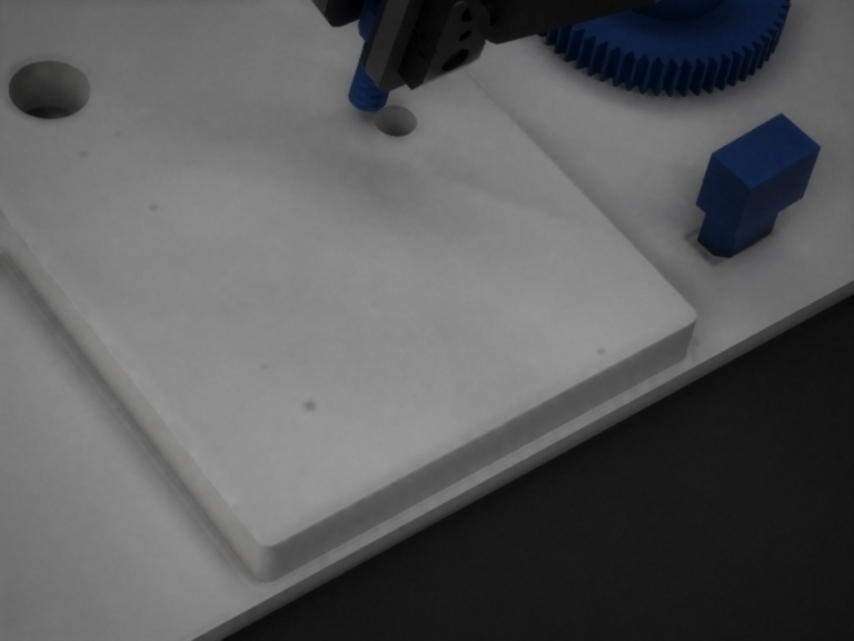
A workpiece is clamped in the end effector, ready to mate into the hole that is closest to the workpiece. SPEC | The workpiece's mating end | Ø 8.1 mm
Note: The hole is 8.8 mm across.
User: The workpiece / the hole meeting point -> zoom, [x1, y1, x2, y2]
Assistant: [240, 0, 430, 190]
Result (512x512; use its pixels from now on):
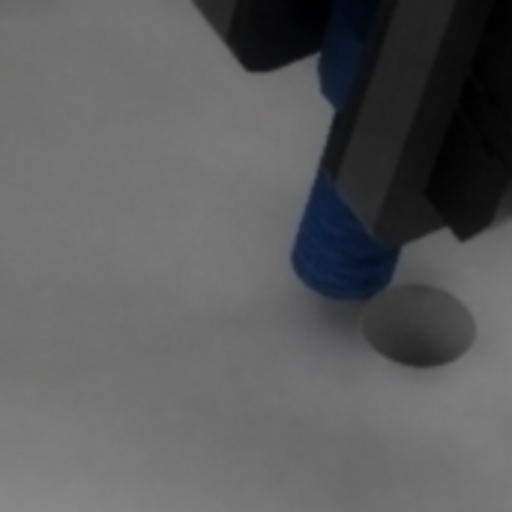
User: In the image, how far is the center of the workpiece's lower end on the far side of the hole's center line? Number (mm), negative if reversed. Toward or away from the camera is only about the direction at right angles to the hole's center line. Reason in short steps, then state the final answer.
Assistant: Leading end at (341, 263), hole at (418, 323)
Gap along the axis ≈ 3.8 mm
Pushed straight in, it lands at (337, 297)
Its miss has a component of 14.6 px farther from the camera
Scale that way ≈ 9.12 px/mm
Offset = 14.6 / 9.12 = 1.6 mm
=> 1.6
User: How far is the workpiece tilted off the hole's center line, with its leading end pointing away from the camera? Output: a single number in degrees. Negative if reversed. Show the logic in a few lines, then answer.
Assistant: Leading end at (341, 263)
10 mm back along its center line: (369, 178)
If it were straight, that would be at (354, 172)
The difference has a component of 2.6 px closer to the camera
At about 9.14 px/mm, that's 2.6 / 9.14 = 0.3 mm
Its tail end leans asin(0.3 / 10) = 2° that way, so its leading end points farther from the camera
=> 2
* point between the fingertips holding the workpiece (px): (409, 29)
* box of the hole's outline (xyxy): [361, 282, 474, 365]
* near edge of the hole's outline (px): (412, 364)
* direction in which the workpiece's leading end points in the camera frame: [-0.23, 0.58, 0.78]
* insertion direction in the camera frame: [-0.12, 0.63, 0.77]
